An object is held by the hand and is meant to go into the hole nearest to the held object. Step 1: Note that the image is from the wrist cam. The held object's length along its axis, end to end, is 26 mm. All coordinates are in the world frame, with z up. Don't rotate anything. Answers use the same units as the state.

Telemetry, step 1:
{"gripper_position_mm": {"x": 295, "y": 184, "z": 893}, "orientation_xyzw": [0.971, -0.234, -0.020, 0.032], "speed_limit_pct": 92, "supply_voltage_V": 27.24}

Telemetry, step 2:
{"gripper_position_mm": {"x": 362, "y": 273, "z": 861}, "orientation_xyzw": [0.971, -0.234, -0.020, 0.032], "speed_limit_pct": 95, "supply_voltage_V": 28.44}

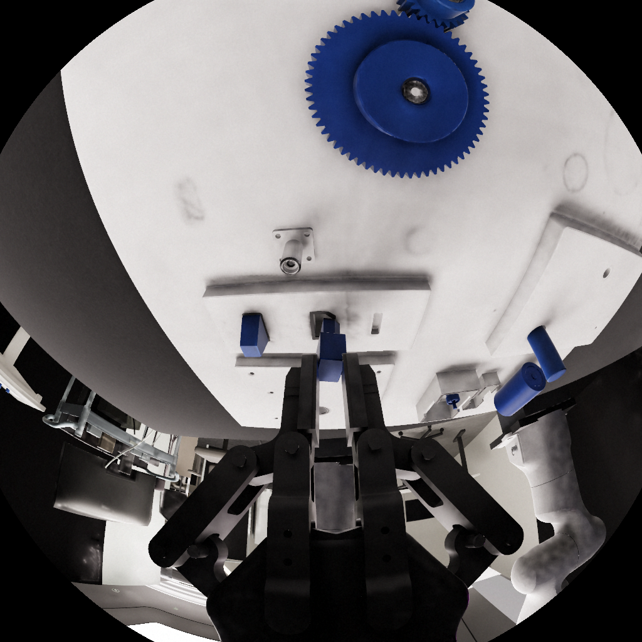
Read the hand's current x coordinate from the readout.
362
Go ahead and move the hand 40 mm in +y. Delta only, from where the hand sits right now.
{"x": 0, "y": 40, "z": 0}
